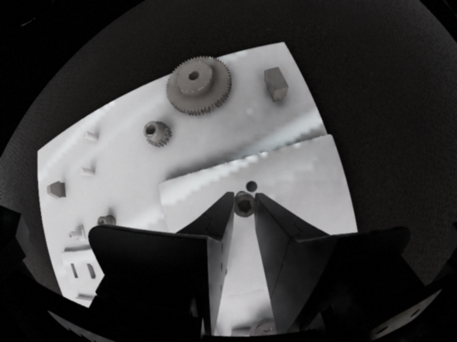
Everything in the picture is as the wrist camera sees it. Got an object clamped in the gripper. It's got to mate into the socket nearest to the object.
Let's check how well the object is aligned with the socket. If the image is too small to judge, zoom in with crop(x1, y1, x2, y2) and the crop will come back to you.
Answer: crop(190, 160, 290, 260)
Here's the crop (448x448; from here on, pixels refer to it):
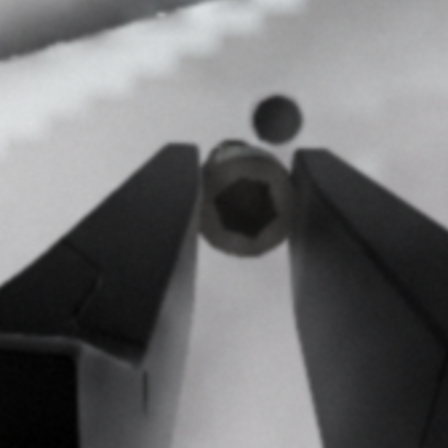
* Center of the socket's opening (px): (275, 117)
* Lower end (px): (232, 166)
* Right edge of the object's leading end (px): (260, 165)
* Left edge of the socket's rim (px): (248, 117)
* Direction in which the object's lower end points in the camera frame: [0.01, -0.04, 1.00]
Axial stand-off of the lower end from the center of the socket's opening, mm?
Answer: Hard to tell when looking along the axis: roughly 1 to 17 mm. A look from the side would settle it.
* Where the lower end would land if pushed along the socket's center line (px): (238, 164)
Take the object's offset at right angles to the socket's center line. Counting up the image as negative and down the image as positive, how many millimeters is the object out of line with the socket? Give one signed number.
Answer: +8 mm
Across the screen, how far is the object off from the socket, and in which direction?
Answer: 6 mm to the left
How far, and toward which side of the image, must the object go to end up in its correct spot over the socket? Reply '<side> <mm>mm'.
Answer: right 6mm
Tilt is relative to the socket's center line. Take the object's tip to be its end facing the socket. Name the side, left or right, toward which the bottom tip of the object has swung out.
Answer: left
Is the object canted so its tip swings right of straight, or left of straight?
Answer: Left
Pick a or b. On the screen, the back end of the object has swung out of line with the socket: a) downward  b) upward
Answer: a
